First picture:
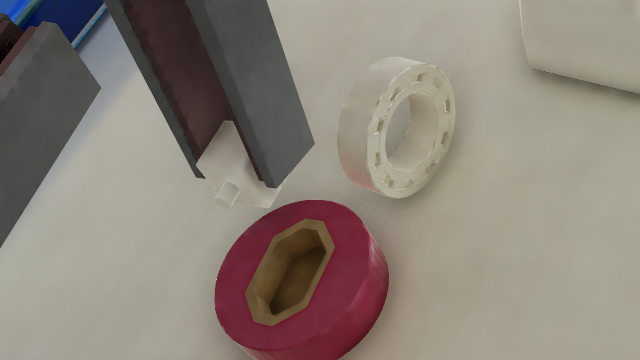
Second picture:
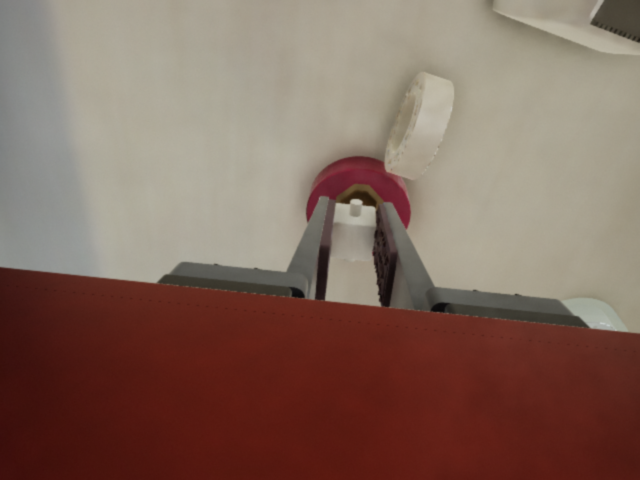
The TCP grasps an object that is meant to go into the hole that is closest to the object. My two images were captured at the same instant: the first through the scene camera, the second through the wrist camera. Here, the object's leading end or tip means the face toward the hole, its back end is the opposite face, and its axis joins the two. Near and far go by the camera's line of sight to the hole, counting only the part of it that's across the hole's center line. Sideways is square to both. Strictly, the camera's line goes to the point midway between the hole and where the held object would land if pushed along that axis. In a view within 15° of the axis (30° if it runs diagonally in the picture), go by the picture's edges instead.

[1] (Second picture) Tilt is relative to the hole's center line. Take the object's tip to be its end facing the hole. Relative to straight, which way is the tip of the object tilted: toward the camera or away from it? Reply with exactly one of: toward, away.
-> away
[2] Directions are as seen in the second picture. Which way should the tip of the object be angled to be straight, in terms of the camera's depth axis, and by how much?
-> Toward the camera, 3°
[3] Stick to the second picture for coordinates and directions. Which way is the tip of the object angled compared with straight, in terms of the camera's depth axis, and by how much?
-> Away from the camera, 3°
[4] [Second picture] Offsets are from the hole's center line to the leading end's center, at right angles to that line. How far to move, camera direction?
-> 14 mm away from the camera.
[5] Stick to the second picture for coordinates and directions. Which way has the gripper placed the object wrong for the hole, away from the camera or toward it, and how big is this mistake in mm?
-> Toward the camera, 14 mm.
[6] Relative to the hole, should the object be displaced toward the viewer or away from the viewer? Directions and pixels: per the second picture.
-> Away from the viewer
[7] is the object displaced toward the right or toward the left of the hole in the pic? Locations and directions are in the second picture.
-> toward the left
